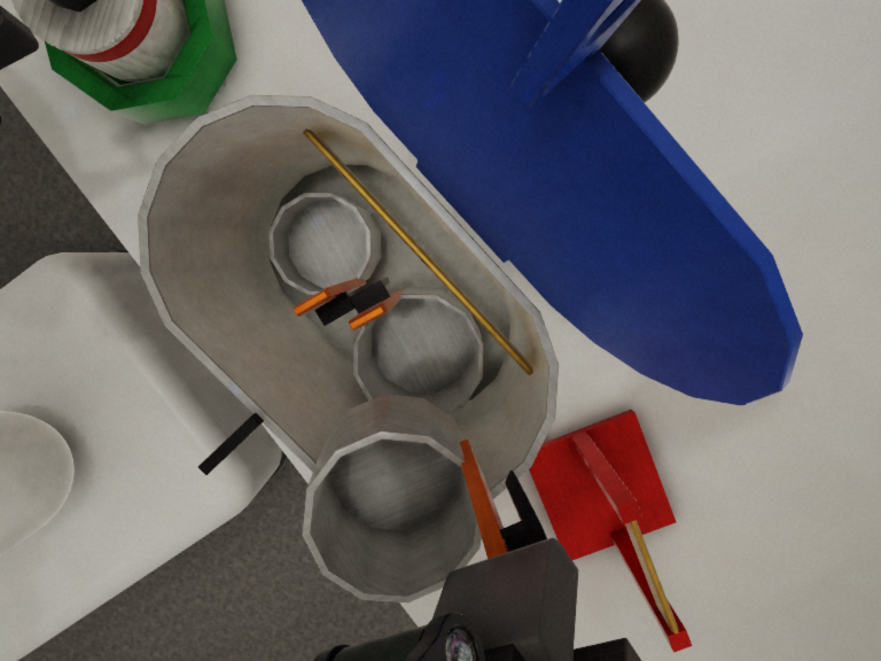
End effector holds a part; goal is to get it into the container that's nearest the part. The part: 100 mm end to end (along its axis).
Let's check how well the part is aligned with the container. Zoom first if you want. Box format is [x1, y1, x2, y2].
[240, 121, 780, 661]
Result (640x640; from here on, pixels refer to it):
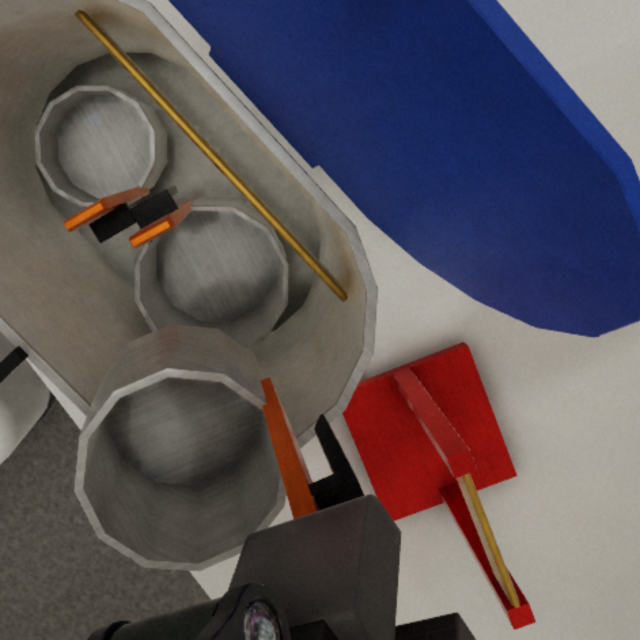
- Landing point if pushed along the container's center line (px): (203, 334)

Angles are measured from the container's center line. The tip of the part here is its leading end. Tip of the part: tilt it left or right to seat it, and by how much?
Right by 5°

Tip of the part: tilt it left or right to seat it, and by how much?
Right by 5°
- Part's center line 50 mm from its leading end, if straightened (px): (159, 510)
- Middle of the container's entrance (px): (210, 282)

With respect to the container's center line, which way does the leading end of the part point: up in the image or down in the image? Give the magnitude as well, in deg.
Down, 1 degree
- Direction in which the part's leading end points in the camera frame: [-0.07, -0.14, 0.99]
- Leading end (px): (185, 407)

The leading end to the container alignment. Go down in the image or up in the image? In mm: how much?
Up, 20 mm

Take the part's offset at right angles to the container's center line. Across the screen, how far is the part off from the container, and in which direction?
3 mm to the left

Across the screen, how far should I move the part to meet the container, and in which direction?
3 mm to the right
